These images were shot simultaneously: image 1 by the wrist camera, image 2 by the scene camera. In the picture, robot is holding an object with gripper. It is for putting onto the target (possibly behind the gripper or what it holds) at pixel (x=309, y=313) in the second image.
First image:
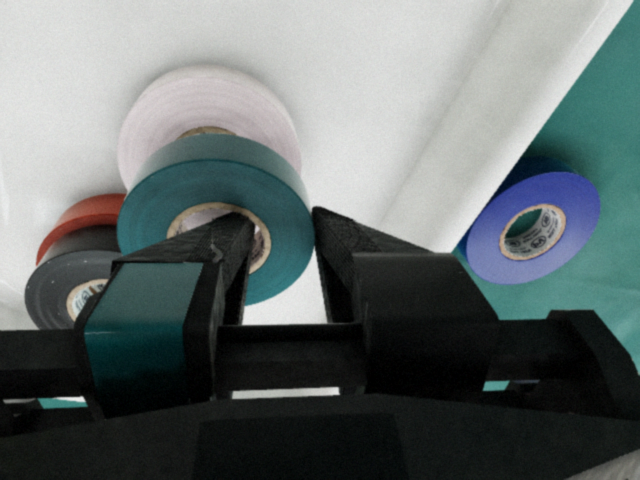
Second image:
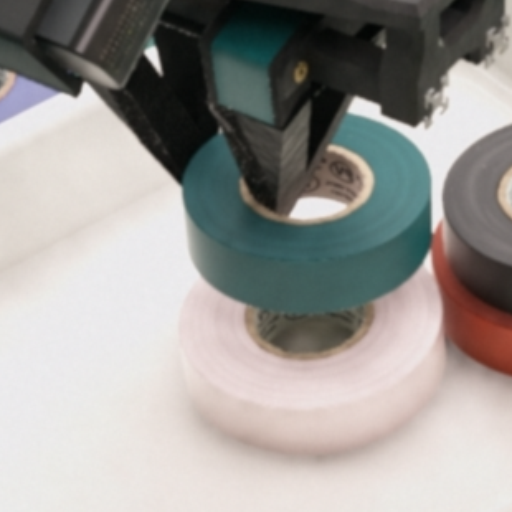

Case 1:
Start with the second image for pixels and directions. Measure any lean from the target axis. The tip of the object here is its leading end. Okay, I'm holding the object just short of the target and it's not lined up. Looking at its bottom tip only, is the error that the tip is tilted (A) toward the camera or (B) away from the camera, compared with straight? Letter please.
A

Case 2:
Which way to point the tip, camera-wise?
Away from the camera.

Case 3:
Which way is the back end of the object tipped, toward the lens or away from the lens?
Away from the lens

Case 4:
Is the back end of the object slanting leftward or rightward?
It slants rightward.

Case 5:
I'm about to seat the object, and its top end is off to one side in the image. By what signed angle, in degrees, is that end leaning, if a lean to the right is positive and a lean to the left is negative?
3°

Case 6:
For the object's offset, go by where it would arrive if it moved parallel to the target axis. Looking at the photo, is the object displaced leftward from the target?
No

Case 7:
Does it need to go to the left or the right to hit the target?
left

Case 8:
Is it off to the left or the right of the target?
right

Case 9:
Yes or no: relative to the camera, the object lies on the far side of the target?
Yes

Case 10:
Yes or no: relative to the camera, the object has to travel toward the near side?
Yes
